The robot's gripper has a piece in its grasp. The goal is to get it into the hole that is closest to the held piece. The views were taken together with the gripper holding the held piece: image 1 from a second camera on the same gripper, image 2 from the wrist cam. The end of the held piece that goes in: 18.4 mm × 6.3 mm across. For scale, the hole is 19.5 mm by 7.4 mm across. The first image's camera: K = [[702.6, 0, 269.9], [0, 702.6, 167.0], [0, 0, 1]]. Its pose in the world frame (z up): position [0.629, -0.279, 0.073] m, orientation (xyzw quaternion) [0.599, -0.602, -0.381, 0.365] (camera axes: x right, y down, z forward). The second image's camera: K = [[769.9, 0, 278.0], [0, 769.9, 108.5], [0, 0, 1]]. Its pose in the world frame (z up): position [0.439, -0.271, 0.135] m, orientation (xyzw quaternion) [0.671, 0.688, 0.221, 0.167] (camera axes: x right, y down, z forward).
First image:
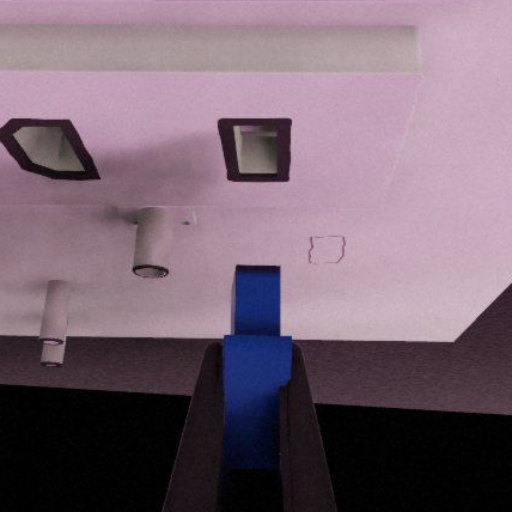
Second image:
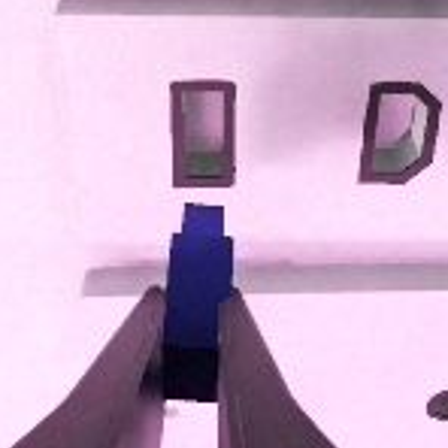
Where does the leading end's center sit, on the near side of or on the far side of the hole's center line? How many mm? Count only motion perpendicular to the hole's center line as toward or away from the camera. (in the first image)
near side, 5.9 mm
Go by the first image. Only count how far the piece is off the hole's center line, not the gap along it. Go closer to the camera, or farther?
Farther.
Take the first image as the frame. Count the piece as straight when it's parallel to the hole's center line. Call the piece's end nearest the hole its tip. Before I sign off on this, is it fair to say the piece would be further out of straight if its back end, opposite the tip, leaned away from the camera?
Yes
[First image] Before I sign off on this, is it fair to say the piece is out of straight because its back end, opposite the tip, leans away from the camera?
Yes
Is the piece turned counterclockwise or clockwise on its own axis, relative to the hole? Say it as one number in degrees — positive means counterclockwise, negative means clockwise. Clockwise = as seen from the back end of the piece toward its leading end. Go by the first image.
-6
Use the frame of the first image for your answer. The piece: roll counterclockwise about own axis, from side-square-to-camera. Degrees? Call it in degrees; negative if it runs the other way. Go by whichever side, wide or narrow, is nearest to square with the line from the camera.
-4
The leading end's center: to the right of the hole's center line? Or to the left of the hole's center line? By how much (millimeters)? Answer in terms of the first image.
right, 0.2 mm
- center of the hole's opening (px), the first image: (256, 153)
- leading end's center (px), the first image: (254, 278)
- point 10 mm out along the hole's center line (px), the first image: (255, 205)
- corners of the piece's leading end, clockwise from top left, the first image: (236, 264), (280, 265), (269, 290), (231, 289)
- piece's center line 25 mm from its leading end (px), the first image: (251, 454)
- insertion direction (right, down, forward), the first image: [0.02, -0.90, 0.44]
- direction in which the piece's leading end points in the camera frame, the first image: [0.01, -0.93, 0.36]
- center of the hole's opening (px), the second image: (203, 136)
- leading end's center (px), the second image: (198, 251)
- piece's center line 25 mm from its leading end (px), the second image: (192, 365)
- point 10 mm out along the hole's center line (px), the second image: (202, 168)
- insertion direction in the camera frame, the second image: [-0.07, -0.53, 0.85]
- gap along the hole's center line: 24.8 mm
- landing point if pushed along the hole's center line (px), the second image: (201, 161)
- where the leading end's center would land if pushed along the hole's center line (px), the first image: (258, 137)
